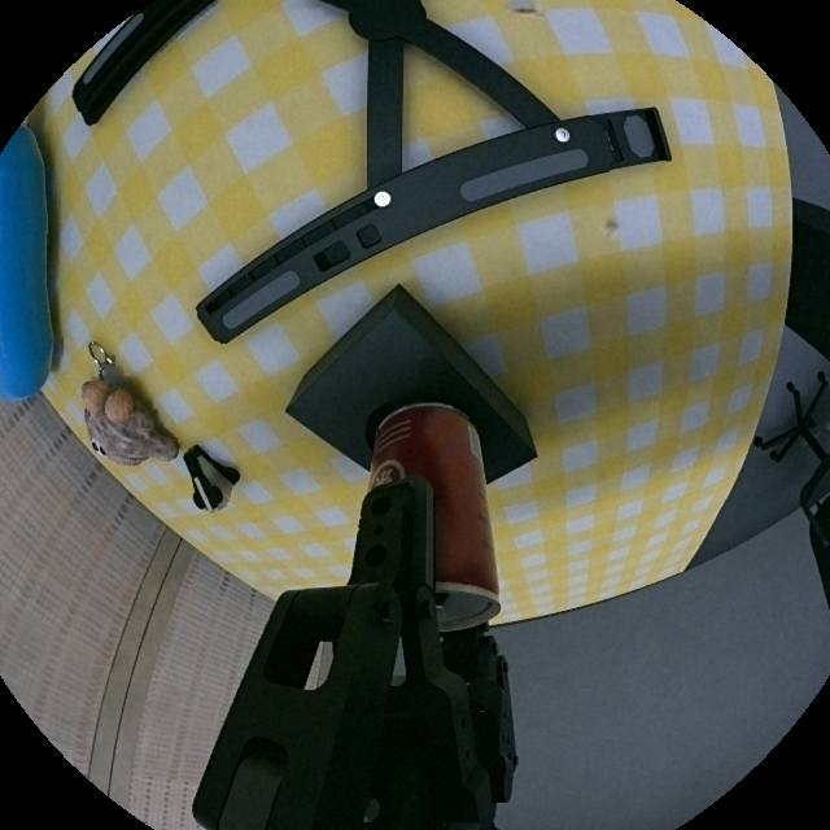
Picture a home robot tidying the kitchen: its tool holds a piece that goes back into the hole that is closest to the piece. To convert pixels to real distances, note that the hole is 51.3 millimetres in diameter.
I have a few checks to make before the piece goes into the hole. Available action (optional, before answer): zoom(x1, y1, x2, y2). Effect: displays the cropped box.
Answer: zoom(320, 290, 540, 510)
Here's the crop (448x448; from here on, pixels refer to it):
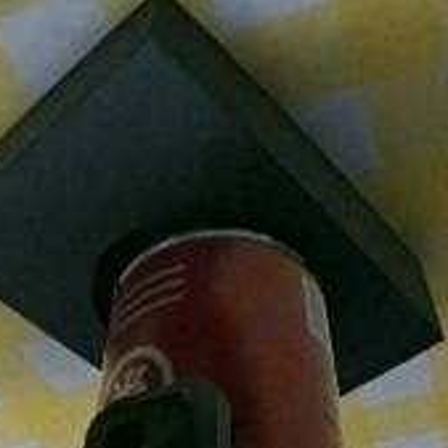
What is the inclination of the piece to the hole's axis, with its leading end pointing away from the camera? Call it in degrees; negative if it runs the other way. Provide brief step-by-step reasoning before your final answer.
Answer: Leading end at (218, 308)
20 mm back along its center line: (218, 371)
If it were straight, that would be at (217, 371)
The difference has a component of 0.4 px further from the camera
At about 2.98 px/mm, that's 0.4 / 2.98 = 0.1 mm
Its rear end leans asin(0.1 / 20) = 0° that way
Answer: 0
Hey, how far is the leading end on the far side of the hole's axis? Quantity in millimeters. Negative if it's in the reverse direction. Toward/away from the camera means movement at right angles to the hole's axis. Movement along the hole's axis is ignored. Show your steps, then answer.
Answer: Leading end at (218, 308), hole at (188, 298)
Gap along the axis ≈ 12.4 mm
Pushed straight in, it lands at (218, 275)
Its miss has a component of 24.3 px nearer to the camera
Scale that way ≈ 2.89 px/mm
Offset = 24.3 / 2.89 = 8.4 mm
Answer: -8.4
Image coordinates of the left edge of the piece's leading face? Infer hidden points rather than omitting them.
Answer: (114, 305)
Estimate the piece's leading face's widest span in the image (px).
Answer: 208
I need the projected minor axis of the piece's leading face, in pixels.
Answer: 150
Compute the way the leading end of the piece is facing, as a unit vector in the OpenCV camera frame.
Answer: [0.03, -0.64, 0.77]
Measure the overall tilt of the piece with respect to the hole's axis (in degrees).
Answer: 1
